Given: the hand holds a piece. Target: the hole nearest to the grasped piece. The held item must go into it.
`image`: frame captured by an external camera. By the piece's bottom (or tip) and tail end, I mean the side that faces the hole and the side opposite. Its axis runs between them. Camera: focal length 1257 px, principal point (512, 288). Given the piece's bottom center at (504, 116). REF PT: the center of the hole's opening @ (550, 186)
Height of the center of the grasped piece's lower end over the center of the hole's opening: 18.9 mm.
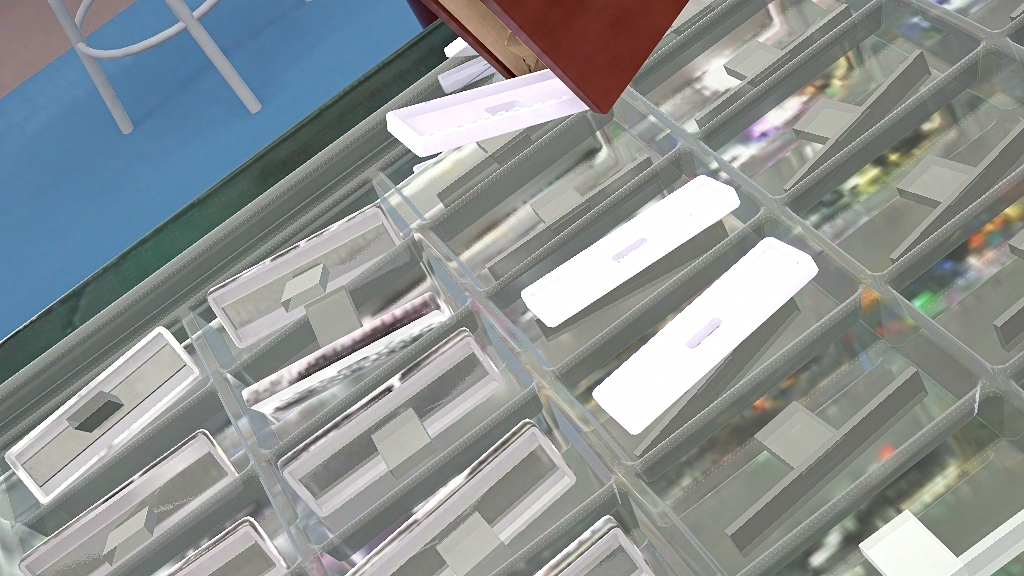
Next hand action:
Tilt the piece's tail end 24 deg to the left and 9 deg toward the viewer, pivoting on its bottom. Turn it 4 deg clockwise, as seen from its tail end. Shift the piece 1.8 mm away from the viewer. Then slide it straight in.
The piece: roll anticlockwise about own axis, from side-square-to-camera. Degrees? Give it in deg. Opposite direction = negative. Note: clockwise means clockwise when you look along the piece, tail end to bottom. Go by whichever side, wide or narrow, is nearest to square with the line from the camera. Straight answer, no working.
28
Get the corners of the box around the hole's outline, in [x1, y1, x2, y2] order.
[427, 90, 680, 291]
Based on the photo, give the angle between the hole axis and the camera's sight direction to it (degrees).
50
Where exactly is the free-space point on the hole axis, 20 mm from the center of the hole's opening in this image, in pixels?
(503, 102)
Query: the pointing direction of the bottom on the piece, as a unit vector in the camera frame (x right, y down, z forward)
[0.04, 0.84, 0.54]
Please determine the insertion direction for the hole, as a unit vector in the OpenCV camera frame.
[0.39, 0.61, 0.69]
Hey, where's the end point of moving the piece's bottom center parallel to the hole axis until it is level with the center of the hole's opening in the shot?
(548, 195)
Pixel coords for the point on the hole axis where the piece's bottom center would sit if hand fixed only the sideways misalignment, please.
(506, 107)
